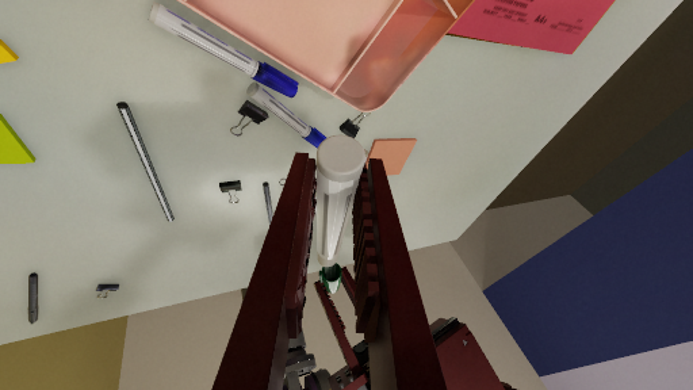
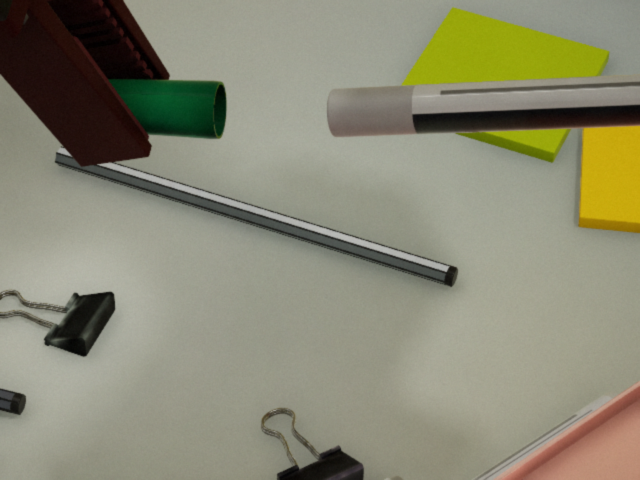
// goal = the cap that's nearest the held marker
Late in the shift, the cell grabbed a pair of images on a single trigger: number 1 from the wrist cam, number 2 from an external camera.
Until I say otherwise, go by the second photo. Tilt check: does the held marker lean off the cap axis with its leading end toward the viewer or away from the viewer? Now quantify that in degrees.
6° away
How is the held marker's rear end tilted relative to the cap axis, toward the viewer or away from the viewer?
toward
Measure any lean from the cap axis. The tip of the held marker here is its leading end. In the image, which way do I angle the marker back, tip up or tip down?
Tip up
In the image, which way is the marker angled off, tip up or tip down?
Tip down
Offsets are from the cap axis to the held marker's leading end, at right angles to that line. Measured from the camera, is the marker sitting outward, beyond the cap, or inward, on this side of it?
Outward
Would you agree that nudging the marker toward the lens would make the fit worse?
No
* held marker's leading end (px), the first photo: (327, 257)
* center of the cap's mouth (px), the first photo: (331, 271)
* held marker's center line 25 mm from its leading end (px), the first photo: (328, 248)
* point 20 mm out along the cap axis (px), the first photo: (331, 263)
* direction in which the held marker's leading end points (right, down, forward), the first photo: [-0.10, 0.44, 0.89]
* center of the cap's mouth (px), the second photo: (220, 110)
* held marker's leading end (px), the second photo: (332, 113)
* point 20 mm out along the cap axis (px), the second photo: (290, 113)
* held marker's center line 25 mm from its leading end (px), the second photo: (421, 109)
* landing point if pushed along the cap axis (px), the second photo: (222, 108)
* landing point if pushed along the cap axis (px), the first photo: (328, 271)
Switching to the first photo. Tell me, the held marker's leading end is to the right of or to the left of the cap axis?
left
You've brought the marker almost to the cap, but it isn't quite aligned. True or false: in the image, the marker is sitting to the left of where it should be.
True
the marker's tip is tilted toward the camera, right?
no
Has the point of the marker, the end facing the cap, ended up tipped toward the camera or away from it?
Away from it
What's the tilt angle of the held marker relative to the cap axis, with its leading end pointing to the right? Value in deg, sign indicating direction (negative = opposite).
-3
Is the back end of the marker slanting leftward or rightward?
It slants rightward.
